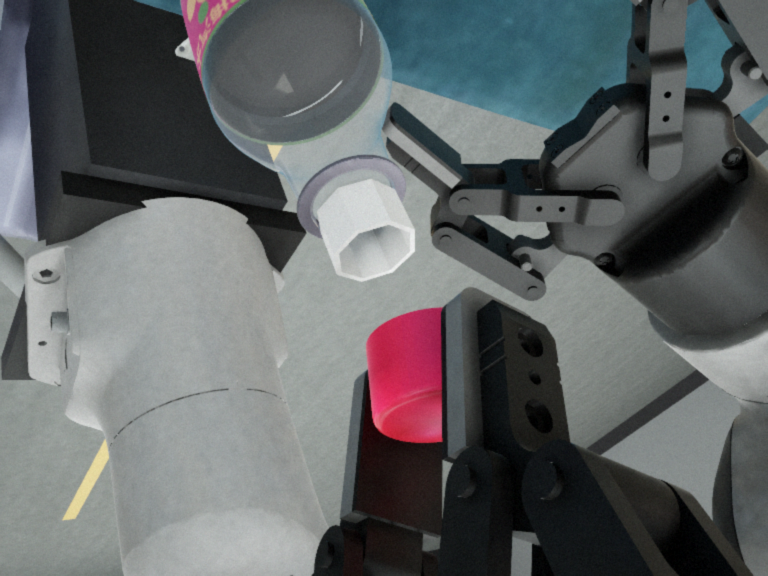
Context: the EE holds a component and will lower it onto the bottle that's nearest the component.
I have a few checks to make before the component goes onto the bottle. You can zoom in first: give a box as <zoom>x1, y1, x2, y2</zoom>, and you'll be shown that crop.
<zoom>240, 130, 650, 540</zoom>
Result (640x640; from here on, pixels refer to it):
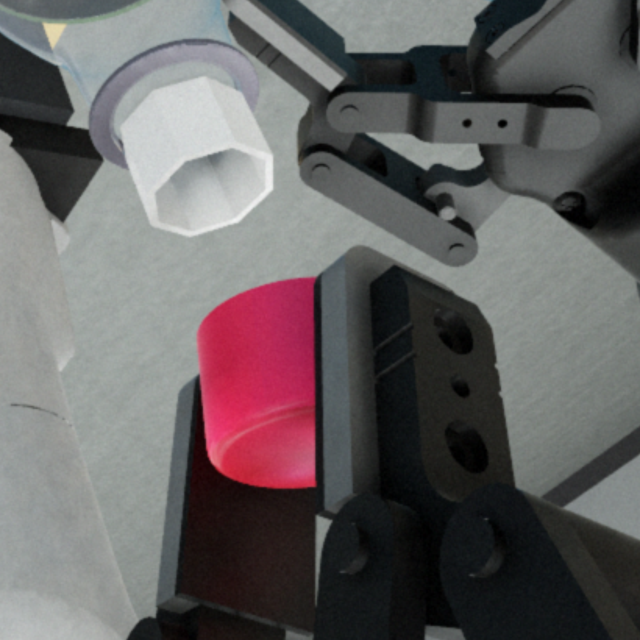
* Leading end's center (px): [297, 330]
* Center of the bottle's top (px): [211, 191]
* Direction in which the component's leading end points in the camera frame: [-0.10, -0.83, 0.55]
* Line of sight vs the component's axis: 62 deg
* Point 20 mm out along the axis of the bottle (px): [251, 282]
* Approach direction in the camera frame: [-0.33, -0.77, 0.54]
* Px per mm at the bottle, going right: 5.8
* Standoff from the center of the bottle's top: 36.1 mm
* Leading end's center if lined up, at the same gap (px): [287, 364]
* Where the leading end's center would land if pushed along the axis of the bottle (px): [216, 154]
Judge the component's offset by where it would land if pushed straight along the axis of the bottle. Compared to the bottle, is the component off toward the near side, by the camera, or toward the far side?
Toward the near side, 9.0 mm.
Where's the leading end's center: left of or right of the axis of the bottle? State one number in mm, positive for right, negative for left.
3.4
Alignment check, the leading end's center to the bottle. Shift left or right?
Left
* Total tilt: 14 deg
